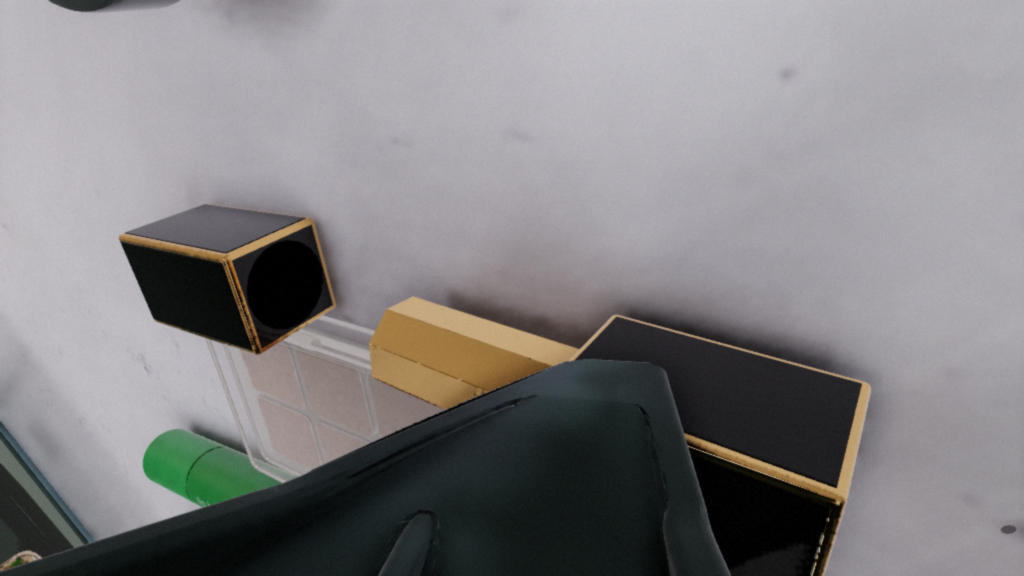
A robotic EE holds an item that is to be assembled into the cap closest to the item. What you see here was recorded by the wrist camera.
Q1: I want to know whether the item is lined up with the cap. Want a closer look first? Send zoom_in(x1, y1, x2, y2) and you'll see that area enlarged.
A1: zoom_in(150, 130, 580, 560)
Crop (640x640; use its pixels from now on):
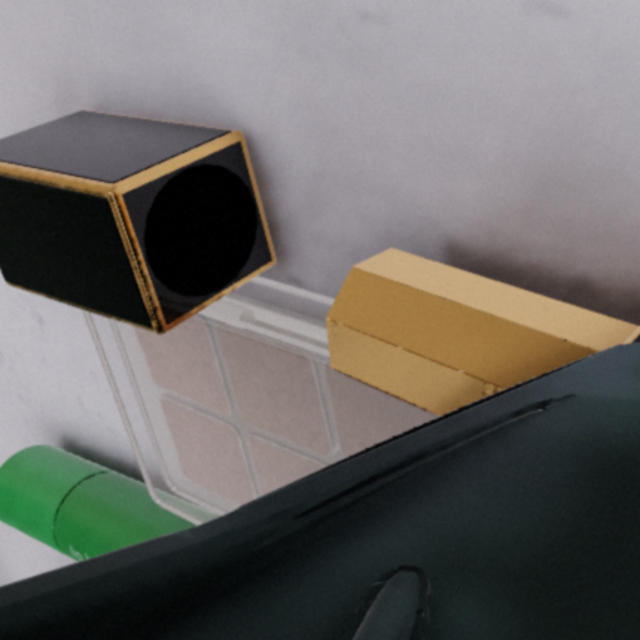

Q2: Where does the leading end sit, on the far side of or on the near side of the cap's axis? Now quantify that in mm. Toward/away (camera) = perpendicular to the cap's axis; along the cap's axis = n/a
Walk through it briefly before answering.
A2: Leading end at (377, 315), cap at (204, 230)
Gap along the axis ≈ 31.1 mm
Pushed straight in, it lands at (208, 272)
Its miss has a component of 15.7 px to the far side
Scale that way ≈ 5.8 px/mm
Offset = 15.7 / 5.8 = 2.7 mm
Answer: Far side, 2.7 mm

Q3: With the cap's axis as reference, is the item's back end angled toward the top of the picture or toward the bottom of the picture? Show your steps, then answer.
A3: Leading end at (377, 315)
20 mm back along its center line: (507, 365)
If it were straight, that would be at (513, 351)
The difference has a component of 14.8 px toward the bottom of the picture
At about 9.02 px/mm, that's 14.8 / 9.02 = 1.6 mm
Its back end leans asin(1.6 / 20) = 5° that way, so its leading end points toward the top of the picture
Answer: Down

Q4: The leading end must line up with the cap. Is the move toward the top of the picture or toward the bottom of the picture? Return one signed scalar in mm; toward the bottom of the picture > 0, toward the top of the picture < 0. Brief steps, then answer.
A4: Leading end at (377, 315), cap at (204, 230)
Gap along the axis ≈ 31.1 mm
Pushed straight in, it lands at (208, 272)
Its miss has a component of 39.3 px toward the bottom of the picture
Scale that way ≈ 7.17 px/mm
Offset = 39.3 / 7.17 = 5.5 mm
Answer: -5.5

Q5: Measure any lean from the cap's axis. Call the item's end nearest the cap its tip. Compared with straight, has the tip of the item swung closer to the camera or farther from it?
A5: farther

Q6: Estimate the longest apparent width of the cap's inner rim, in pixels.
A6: 135 px

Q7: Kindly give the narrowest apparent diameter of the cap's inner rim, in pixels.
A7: 110 px

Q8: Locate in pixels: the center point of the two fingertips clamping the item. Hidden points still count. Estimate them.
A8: (599, 465)

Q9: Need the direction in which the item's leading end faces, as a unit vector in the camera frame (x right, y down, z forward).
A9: [-0.82, -0.23, 0.52]
